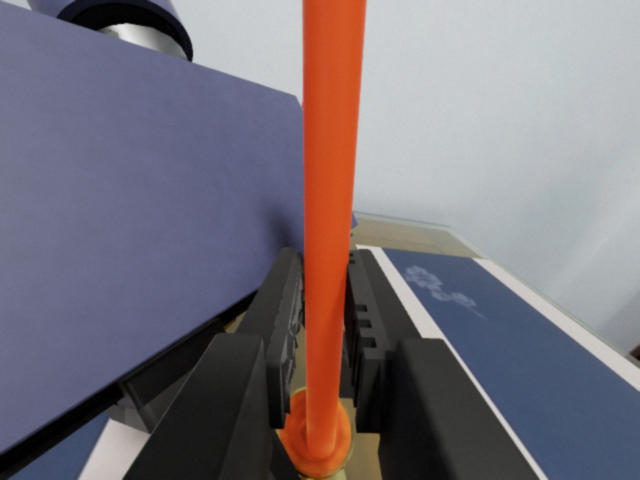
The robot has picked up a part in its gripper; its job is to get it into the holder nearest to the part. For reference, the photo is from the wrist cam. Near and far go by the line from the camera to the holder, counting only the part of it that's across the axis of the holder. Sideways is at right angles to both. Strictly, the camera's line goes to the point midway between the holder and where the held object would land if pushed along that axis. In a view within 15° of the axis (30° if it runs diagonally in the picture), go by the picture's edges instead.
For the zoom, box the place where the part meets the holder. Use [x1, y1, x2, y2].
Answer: [240, 310, 410, 480]
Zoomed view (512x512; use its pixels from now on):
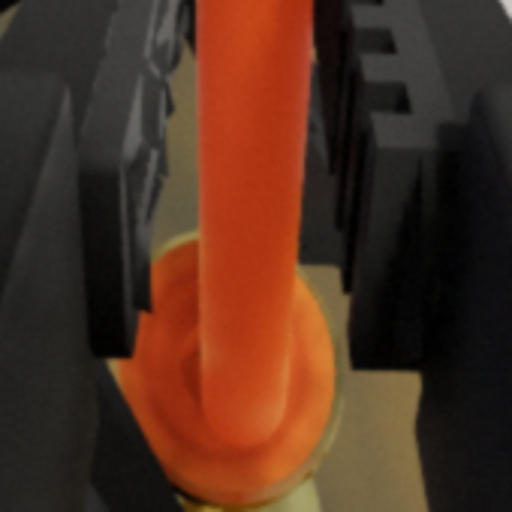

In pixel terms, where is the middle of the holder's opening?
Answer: (228, 346)

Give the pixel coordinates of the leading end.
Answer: (243, 397)

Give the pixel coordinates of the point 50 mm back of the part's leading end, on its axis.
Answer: (251, 150)

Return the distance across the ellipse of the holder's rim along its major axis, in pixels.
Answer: 246 px

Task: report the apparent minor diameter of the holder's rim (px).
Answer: 204 px

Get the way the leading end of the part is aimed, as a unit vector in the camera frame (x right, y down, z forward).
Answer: [-0.01, 0.90, 0.44]

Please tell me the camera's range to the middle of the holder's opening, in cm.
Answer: 13.4 cm

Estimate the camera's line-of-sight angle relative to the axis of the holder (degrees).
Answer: 28 degrees

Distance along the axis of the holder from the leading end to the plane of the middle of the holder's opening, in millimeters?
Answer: 1.1 mm

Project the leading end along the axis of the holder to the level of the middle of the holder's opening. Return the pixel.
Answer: (242, 401)

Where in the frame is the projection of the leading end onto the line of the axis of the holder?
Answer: (230, 342)

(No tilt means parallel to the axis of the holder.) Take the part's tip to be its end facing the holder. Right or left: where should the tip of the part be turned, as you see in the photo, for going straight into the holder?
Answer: left

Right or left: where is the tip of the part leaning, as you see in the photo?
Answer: right

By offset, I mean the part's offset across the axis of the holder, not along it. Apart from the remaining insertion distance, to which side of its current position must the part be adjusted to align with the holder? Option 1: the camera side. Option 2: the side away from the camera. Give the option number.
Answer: 2

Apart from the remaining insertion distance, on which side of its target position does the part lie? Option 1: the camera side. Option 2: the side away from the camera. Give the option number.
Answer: 1
